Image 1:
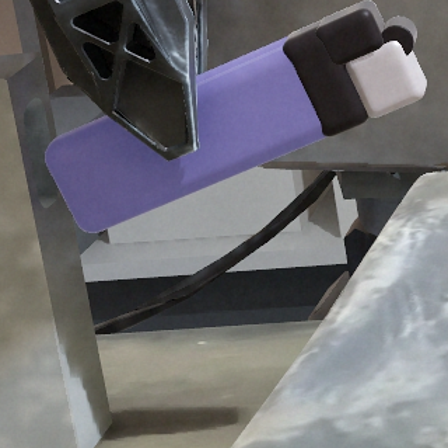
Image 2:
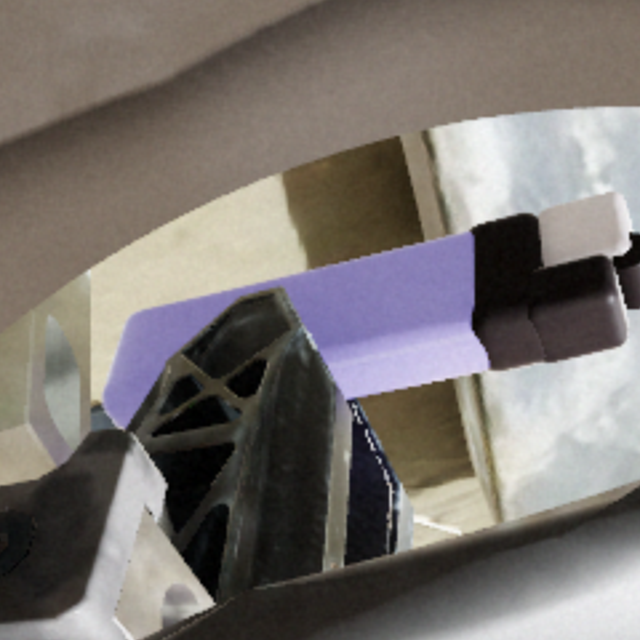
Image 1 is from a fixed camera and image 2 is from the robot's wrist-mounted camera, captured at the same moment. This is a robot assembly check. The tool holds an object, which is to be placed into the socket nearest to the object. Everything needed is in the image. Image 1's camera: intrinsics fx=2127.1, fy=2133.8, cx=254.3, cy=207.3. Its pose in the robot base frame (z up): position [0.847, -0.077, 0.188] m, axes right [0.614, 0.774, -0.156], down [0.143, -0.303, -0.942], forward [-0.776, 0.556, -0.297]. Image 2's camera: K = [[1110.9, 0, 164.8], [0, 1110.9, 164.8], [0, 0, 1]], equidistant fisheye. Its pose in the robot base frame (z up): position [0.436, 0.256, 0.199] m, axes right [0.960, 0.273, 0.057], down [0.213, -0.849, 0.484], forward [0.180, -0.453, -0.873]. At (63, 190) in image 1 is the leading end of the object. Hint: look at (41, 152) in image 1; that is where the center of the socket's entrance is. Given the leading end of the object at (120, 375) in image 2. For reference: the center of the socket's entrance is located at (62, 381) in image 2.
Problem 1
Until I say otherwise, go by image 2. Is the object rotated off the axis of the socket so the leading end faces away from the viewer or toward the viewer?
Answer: away
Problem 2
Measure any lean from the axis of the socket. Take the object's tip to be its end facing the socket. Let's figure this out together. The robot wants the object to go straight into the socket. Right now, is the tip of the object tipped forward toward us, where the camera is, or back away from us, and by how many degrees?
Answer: Back away from us, 16 degrees.
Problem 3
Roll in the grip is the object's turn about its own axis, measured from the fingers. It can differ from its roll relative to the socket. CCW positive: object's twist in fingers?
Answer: +2°
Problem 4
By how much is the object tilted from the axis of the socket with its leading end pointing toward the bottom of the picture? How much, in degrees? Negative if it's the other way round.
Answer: -6
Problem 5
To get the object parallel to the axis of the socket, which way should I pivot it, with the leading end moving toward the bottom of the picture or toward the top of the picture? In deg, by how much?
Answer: 6° down
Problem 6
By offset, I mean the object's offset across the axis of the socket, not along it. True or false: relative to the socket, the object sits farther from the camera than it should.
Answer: True
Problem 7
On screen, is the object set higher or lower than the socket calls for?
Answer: lower
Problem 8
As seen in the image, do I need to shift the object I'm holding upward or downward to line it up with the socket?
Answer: upward
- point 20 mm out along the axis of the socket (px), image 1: (127, 145)
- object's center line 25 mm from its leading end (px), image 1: (165, 147)
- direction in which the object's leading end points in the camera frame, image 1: [-0.89, 0.36, 0.28]
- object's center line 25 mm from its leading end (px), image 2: (264, 346)
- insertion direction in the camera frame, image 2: [-0.93, 0.34, 0.13]
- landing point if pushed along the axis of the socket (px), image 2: (82, 387)
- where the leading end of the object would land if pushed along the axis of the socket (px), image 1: (35, 192)
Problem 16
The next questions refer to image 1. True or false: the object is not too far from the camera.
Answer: True
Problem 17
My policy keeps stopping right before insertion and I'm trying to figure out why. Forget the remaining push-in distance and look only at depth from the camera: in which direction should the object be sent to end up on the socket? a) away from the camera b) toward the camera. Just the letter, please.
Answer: a
